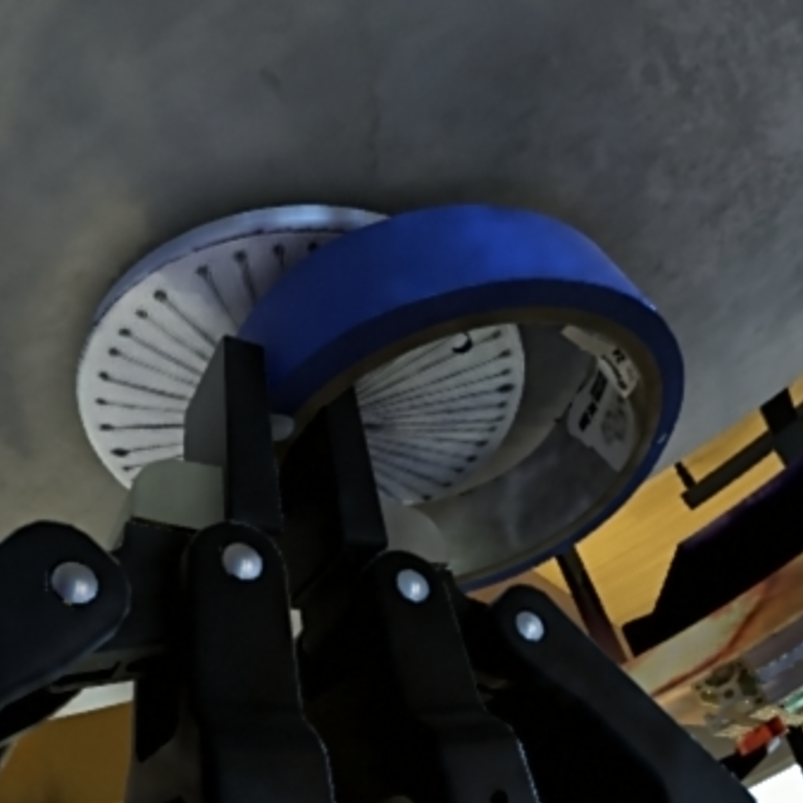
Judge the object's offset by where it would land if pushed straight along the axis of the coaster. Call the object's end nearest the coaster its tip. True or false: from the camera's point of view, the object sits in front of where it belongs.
True
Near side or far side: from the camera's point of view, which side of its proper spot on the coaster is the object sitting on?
Near side
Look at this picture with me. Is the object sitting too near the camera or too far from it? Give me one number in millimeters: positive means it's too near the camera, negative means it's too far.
+3.4 mm
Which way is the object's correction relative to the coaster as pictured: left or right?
Left
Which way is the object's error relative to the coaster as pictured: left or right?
Right
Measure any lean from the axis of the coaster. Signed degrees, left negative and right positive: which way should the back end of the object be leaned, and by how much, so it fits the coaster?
-3°
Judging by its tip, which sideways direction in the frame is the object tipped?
Left
